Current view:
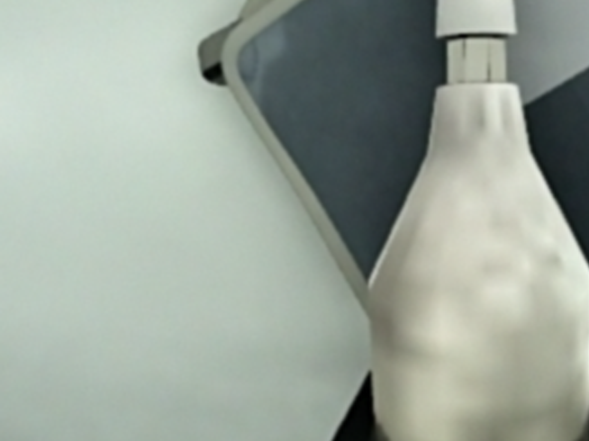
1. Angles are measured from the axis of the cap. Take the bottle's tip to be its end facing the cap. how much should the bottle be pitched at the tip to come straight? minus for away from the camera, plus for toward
+8°
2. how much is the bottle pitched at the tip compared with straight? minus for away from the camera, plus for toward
-8°
